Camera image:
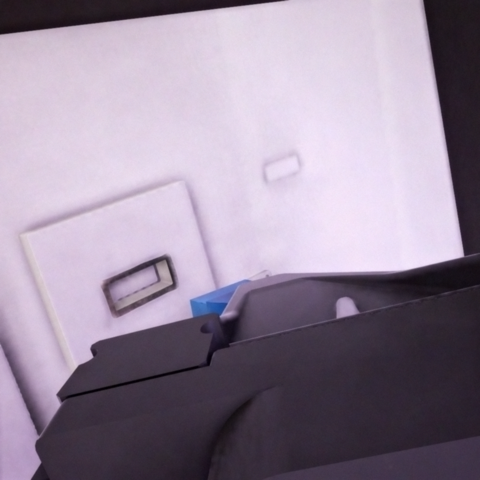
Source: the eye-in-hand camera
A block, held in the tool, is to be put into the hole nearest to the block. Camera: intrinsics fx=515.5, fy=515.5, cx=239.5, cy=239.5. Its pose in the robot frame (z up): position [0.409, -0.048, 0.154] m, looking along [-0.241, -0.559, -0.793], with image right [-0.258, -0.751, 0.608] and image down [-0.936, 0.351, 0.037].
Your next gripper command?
Turn the block 7 deg counterclockwise, as seen from its rear end. Shift the block 9 mm to the near side. Then guide it straight in.
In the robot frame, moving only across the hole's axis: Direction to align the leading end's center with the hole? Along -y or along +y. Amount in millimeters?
8 mm +y
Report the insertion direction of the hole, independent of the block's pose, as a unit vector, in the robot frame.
[0.00, 0.00, -1.00]
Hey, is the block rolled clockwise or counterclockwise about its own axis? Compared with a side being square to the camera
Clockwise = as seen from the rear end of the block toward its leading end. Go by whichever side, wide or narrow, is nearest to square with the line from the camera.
counterclockwise
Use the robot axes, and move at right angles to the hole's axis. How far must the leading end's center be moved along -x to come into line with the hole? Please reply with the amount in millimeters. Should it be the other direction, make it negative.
-5
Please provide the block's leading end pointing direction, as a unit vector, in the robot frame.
[0.01, 0.00, -1.00]
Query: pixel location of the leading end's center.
(220, 300)
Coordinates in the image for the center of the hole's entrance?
(142, 284)
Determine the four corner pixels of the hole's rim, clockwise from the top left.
(107, 284), (166, 258), (174, 284), (116, 312)
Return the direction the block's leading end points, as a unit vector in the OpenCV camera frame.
[-0.61, -0.05, 0.79]
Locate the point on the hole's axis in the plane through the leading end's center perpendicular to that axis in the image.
(190, 295)
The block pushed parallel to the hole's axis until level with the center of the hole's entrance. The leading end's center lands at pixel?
(169, 289)
